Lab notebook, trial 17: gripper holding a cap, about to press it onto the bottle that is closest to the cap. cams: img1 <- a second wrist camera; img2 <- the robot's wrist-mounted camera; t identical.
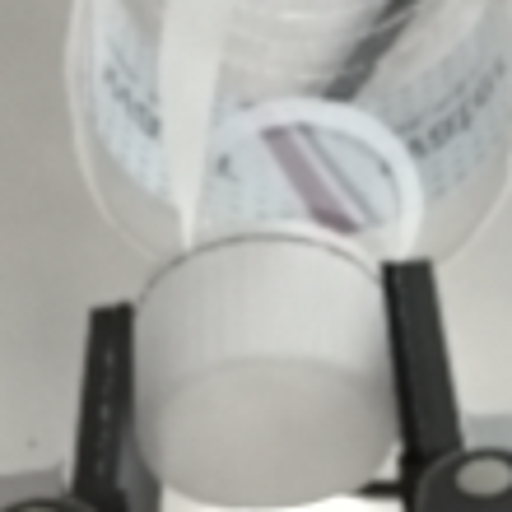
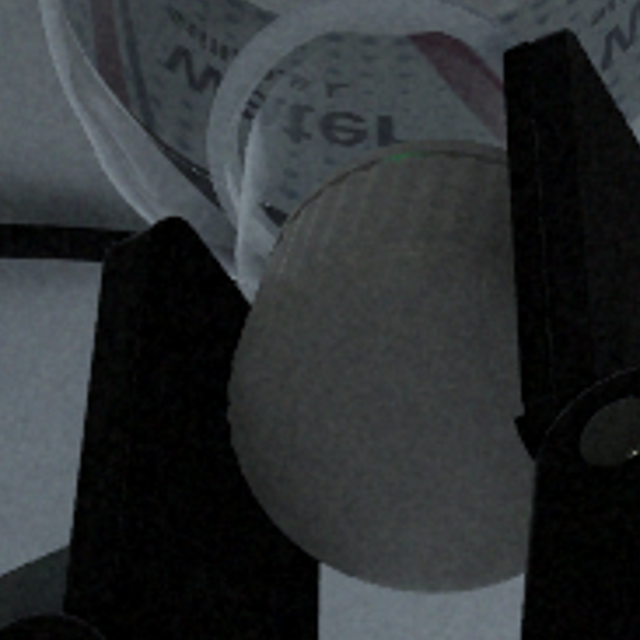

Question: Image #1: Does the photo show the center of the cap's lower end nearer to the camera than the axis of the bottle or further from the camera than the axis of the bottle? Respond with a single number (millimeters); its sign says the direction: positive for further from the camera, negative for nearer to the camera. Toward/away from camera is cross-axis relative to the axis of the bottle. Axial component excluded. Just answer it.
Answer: -1.8
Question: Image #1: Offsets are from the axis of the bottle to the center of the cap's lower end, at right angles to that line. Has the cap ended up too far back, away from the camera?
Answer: No
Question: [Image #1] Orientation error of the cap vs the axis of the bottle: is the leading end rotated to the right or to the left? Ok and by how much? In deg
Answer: left, 3°
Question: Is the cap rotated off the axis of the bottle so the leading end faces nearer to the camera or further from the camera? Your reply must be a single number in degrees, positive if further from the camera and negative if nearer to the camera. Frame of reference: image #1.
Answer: -11
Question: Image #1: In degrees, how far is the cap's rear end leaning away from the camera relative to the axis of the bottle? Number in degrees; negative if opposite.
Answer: +11
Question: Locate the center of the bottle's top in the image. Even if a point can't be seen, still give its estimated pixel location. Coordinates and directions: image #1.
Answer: [303, 291]
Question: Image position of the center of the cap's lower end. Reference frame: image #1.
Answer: [262, 309]
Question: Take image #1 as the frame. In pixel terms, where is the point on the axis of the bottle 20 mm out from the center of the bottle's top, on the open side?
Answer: [303, 405]
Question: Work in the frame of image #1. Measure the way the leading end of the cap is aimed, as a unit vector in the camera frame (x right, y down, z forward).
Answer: [-0.11, -0.76, 0.64]
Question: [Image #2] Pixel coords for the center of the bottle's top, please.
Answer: [383, 268]
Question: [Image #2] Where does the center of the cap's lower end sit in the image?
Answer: [448, 313]
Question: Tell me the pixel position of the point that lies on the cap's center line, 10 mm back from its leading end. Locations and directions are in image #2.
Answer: [434, 374]
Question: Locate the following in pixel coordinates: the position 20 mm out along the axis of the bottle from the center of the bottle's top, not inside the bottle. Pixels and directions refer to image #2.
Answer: [382, 429]
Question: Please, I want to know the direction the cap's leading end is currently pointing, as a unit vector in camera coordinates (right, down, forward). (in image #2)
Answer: [0.09, -0.41, 0.91]
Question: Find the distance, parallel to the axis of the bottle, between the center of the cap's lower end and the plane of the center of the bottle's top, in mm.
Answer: 5.9 mm
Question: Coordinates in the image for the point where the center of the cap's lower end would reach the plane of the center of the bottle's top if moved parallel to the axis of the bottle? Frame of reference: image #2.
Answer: [447, 269]
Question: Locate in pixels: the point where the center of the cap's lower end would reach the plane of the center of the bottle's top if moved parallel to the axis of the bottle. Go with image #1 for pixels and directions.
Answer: [262, 277]
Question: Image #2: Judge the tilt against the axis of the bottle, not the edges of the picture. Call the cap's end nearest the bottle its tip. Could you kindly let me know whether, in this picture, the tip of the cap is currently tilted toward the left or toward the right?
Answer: The tip is tilted toward the right.
